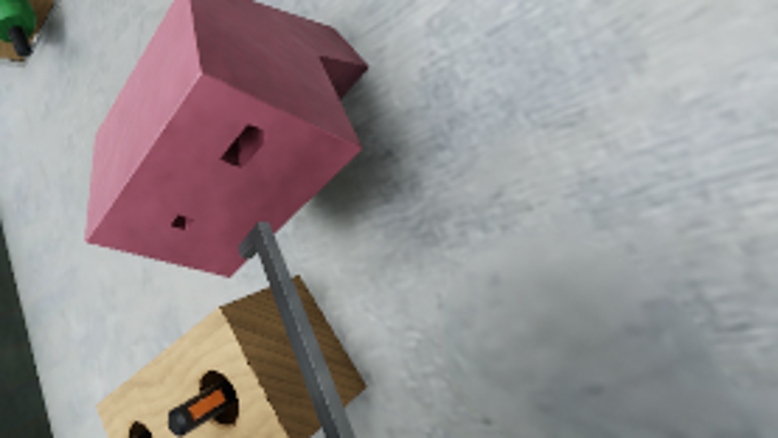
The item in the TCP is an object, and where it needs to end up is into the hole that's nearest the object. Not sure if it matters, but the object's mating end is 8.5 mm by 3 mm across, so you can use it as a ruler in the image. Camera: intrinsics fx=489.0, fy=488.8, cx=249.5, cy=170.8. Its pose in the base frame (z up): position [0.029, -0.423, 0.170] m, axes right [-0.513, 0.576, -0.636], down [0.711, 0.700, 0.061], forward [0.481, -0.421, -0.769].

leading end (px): (252, 234)
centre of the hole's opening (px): (245, 147)
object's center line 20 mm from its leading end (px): (287, 327)
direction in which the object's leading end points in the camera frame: [-0.29, -0.72, 0.63]
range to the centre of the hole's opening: 11.5 cm
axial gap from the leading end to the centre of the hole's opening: 25.5 mm
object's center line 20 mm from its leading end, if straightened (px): (272, 327)
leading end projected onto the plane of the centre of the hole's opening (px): (235, 148)
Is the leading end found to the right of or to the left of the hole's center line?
left
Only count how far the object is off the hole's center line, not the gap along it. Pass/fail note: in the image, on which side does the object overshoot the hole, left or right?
Left
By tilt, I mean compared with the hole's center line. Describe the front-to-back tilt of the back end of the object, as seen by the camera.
Leaning away from the camera
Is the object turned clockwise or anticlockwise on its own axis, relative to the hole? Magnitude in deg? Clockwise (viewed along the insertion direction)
4.6° anticlockwise
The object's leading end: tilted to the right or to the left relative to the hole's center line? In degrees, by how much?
7.4° left
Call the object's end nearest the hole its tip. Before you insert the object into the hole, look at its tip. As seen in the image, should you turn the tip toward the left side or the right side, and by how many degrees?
The right side, 7.4 degrees
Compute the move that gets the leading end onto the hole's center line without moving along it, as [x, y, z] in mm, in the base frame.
[-1.4, 1.0, -1.6]
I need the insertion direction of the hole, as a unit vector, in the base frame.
[-0.08, -0.87, -0.48]
